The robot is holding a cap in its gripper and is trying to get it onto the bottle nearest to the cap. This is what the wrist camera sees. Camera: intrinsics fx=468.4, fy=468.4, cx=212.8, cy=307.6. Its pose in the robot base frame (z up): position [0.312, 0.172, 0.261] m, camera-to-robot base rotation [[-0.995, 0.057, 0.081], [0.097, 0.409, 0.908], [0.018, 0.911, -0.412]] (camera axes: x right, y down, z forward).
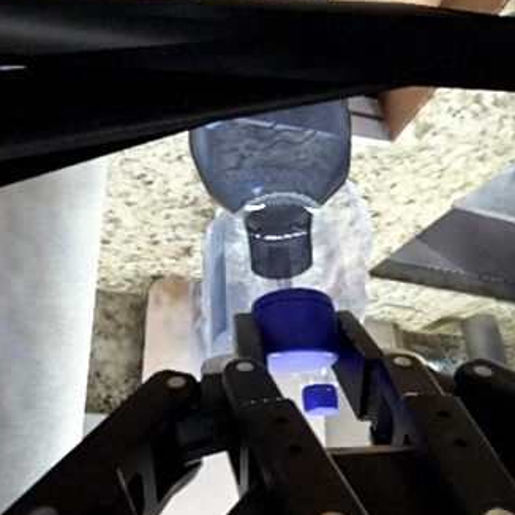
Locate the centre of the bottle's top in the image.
[281, 264]
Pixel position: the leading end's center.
[290, 304]
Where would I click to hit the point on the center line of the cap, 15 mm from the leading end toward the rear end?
[294, 344]
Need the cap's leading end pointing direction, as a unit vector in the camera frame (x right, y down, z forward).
[-0.02, -0.92, 0.40]
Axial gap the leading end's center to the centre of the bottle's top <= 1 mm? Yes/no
No
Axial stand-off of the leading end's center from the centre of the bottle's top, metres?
0.0137 m
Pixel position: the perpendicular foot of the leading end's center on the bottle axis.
[284, 299]
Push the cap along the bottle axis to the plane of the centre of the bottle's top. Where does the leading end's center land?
[287, 270]
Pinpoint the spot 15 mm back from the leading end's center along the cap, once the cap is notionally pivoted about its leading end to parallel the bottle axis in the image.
[294, 344]
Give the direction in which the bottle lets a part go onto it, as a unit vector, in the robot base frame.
[0.00, 0.00, -1.00]
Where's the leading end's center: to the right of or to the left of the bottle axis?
Right
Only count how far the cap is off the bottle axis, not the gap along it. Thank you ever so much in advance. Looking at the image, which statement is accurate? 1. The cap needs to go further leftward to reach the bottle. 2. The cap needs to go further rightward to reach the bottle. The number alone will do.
1
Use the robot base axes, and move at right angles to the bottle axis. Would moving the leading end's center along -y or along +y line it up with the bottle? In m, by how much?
0.0047 m -y
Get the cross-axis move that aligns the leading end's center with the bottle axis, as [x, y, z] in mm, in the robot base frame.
[2.4, -4.7, 0.0]
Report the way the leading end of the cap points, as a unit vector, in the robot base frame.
[0.00, -0.02, -1.00]
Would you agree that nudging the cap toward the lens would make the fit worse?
No
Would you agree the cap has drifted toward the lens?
No
